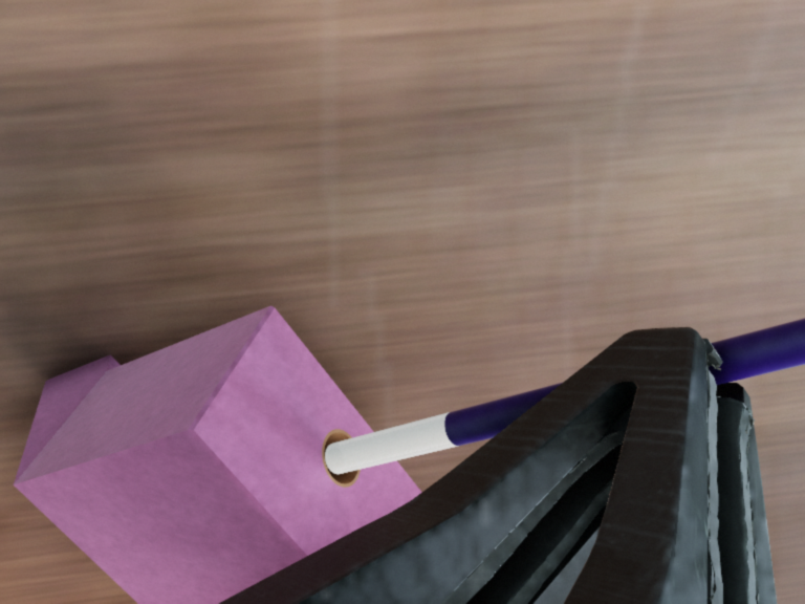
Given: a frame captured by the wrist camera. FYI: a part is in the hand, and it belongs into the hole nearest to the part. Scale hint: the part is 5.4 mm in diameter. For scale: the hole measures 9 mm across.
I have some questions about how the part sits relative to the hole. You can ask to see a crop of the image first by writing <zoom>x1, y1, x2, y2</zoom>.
<zoom>280, 350, 510, 580</zoom>
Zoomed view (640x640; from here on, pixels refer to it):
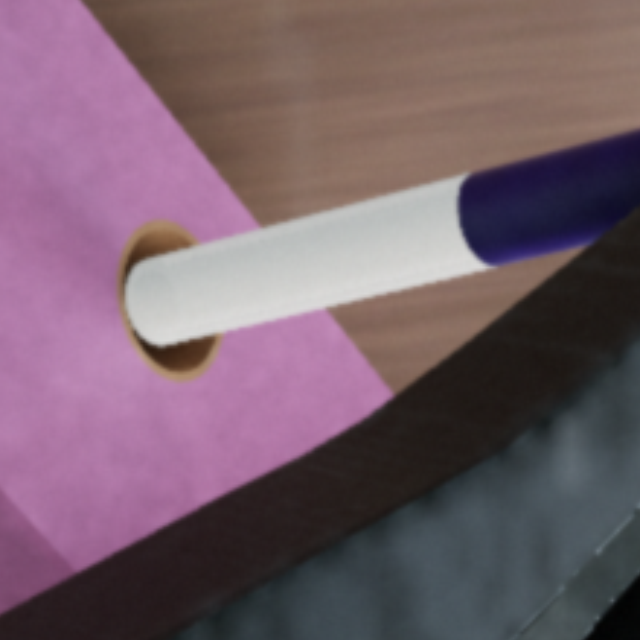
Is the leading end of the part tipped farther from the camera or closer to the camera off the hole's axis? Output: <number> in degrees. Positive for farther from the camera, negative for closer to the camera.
3
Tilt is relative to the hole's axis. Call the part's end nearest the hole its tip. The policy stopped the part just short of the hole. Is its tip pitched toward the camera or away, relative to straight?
Its tip is pitched away from the camera.
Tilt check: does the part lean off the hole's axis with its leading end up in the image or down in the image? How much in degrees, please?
0 degrees
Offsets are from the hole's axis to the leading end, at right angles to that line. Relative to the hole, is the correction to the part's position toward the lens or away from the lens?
Away from the lens
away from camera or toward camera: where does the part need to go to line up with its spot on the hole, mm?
away from camera, 2.6 mm
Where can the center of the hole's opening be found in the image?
(171, 300)
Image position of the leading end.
(156, 302)
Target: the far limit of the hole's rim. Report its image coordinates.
(215, 288)
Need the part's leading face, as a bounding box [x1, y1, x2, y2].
[125, 258, 186, 345]
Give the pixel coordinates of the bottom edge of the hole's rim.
(188, 371)
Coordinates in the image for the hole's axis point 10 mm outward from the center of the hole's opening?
(294, 268)
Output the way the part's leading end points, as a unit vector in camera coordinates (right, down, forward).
[-0.76, 0.28, 0.59]
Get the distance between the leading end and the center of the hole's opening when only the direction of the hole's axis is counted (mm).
0.9
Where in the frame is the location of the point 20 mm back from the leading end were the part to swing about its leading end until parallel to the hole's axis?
(414, 235)
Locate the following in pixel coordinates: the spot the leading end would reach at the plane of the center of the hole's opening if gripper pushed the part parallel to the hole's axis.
(145, 304)
